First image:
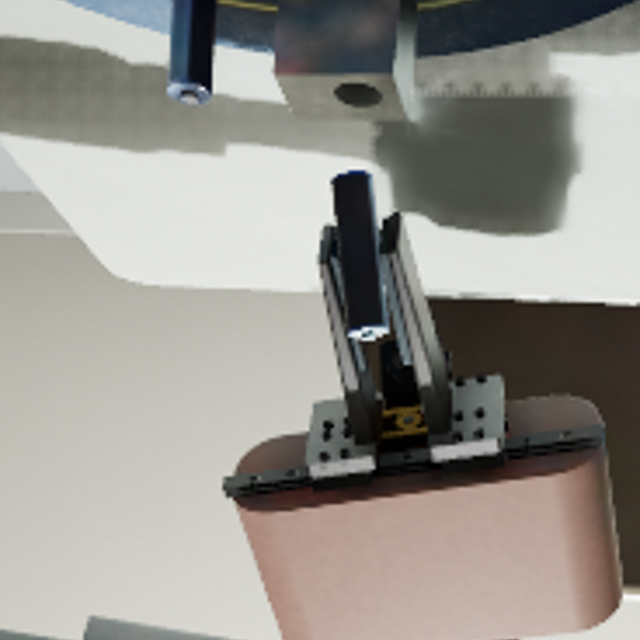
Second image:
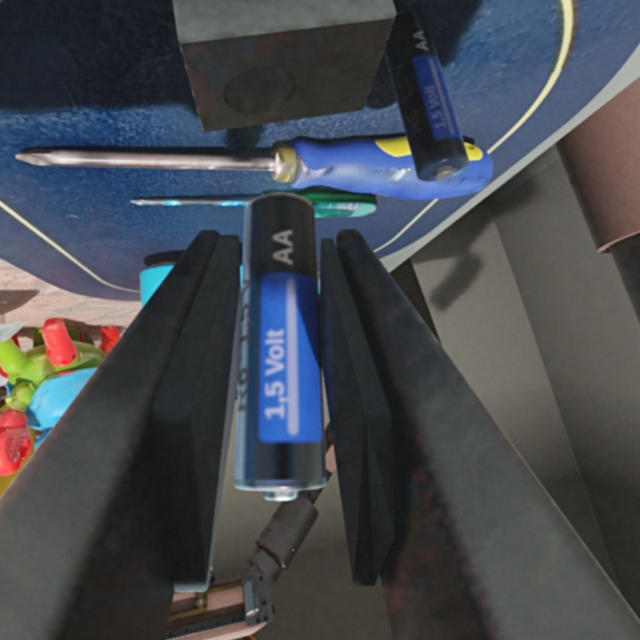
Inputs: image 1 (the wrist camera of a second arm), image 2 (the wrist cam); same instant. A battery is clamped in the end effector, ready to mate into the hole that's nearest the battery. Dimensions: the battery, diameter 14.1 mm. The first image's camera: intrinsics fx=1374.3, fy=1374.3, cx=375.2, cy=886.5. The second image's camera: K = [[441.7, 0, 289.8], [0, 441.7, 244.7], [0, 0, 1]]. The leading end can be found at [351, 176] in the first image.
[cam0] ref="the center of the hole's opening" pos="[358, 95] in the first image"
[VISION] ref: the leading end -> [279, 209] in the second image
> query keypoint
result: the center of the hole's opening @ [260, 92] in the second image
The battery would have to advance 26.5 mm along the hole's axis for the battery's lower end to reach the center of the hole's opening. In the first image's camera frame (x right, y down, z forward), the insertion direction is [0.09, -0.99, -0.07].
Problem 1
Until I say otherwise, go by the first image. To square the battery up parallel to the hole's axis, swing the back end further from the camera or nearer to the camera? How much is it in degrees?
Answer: nearer, 6°

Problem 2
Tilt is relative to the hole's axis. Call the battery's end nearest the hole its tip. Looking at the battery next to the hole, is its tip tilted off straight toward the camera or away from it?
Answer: Its tip is tilted off toward the camera.
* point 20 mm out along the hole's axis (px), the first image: [352, 158]
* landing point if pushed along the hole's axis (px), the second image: [258, 96]
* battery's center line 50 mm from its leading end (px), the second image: [280, 495]
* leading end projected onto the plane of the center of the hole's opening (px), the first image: [358, 92]
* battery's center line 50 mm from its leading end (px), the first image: [369, 336]

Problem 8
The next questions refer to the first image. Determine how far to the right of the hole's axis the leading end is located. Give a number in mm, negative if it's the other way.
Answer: +0.1

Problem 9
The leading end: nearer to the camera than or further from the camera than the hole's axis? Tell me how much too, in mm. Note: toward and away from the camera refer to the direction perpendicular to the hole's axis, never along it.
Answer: nearer, 1.6 mm
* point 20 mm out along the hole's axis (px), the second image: [276, 176]
